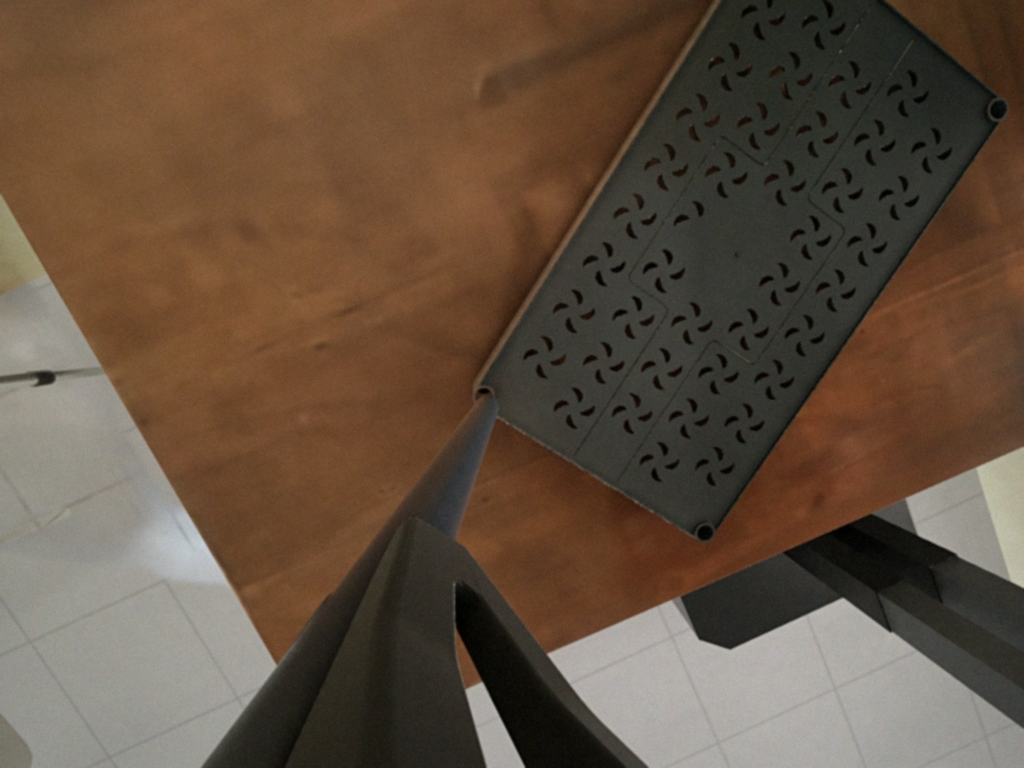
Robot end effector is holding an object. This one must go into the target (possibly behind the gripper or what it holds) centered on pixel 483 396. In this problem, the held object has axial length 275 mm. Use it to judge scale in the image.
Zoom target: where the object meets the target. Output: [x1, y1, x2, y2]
[440, 360, 540, 460]
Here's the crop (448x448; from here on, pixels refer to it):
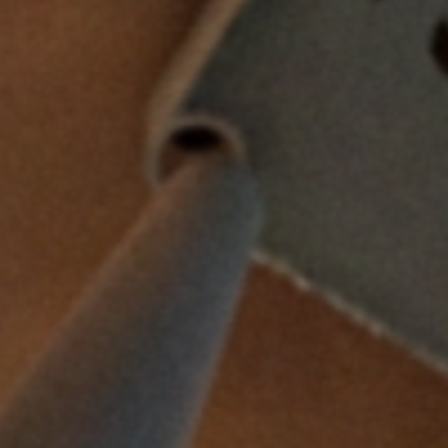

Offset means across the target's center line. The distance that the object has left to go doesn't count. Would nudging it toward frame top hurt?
No
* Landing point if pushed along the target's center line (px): [219, 187]
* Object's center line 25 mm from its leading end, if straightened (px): [220, 223]
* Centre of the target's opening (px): [195, 164]

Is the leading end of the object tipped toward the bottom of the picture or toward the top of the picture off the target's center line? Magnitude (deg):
1° down

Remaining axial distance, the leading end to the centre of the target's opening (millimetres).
Can't tell exactly from nearly end-on: roughly 0 to 23 mm. A look from the side would help.
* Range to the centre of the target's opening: 31.3 cm
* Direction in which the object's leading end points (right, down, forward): [0.02, -0.09, 1.00]
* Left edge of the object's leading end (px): [179, 195]
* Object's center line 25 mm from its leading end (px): [206, 219]
